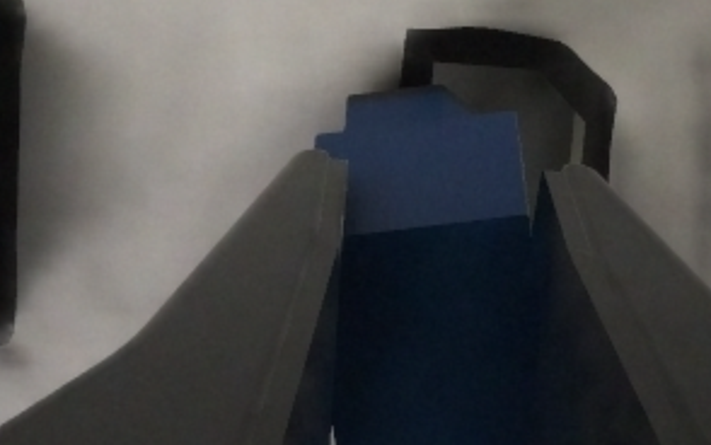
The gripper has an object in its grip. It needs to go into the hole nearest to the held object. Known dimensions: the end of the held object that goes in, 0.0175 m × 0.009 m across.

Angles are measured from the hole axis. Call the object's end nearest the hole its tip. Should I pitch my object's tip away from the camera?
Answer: Yes.
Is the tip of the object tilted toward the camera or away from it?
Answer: toward
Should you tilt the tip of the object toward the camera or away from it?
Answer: away
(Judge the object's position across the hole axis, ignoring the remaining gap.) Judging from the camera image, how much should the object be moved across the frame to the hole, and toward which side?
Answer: 4.0 mm toward the right
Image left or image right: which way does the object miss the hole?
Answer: Image left
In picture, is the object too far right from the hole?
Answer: No
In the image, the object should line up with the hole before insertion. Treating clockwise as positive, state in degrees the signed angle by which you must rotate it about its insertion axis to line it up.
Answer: +12°
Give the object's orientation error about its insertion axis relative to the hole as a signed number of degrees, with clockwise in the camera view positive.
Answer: -12°
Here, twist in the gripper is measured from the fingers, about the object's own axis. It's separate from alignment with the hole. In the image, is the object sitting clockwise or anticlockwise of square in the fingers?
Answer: anticlockwise
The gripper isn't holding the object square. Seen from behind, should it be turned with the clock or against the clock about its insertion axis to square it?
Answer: It should be turned with the clock.
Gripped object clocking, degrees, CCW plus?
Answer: +11°
